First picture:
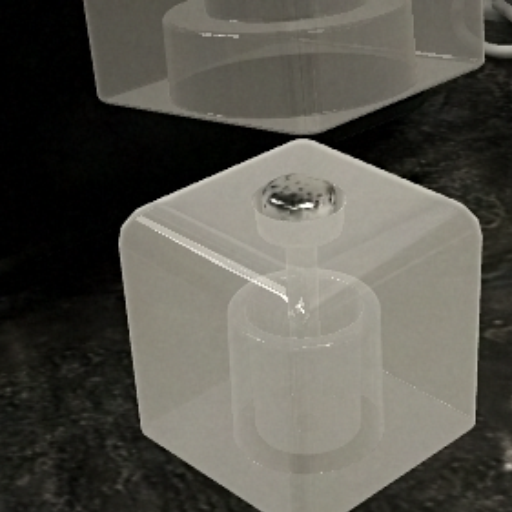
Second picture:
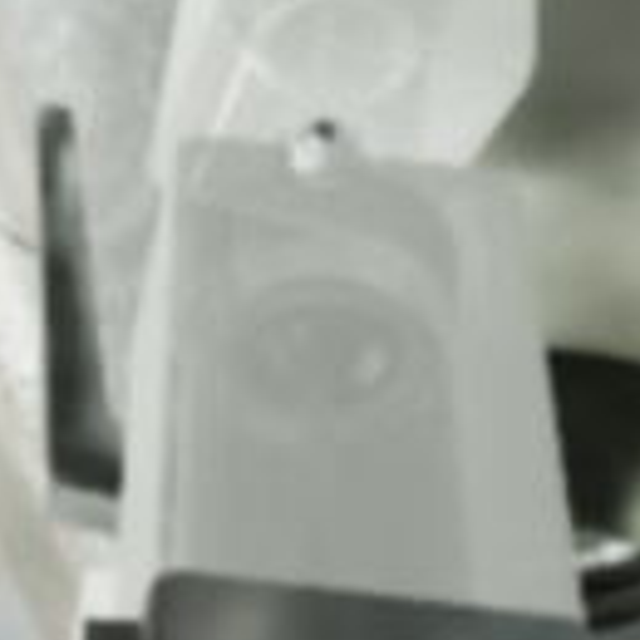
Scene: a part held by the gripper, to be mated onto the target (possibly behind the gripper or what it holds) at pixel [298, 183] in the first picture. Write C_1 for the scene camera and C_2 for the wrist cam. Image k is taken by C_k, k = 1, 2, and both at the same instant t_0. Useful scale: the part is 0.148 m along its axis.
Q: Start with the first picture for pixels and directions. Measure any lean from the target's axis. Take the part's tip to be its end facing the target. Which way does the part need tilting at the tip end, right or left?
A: Left

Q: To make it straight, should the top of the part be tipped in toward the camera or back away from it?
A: It should be tipped 9 degrees in toward the camera.
